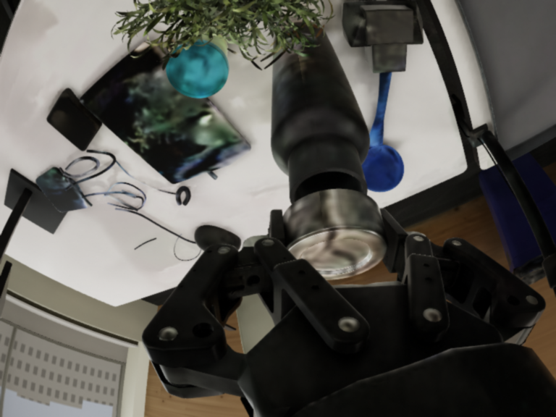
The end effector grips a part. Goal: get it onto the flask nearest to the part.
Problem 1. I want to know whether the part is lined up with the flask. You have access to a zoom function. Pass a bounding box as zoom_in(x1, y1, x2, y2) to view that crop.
zoom_in(250, 110, 430, 290)
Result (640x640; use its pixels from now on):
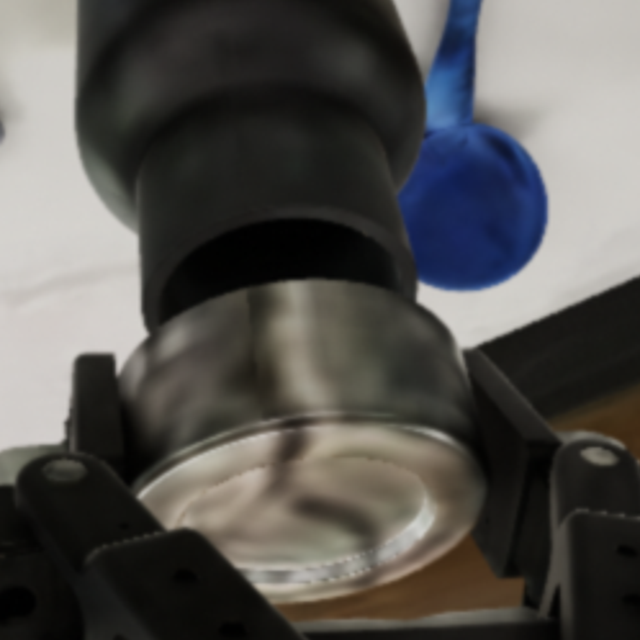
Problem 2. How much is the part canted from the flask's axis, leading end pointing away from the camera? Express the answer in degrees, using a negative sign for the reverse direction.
+0.7
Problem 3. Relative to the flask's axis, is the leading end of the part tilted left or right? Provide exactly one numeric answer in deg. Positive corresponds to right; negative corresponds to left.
-0.3
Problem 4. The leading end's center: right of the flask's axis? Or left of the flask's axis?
Left
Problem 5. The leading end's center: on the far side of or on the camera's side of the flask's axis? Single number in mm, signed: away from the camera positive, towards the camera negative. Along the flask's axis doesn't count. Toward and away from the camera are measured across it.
-2.2
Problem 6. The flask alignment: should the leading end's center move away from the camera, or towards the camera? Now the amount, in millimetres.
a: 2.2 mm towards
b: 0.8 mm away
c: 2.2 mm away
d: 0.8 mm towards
c
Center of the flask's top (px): (281,306)
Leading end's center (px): (288,397)
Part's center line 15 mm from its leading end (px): (300,478)
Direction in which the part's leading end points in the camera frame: [-0.01, -0.78, 0.62]
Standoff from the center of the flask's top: 20.3 mm
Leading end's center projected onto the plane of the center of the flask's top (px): (274,299)
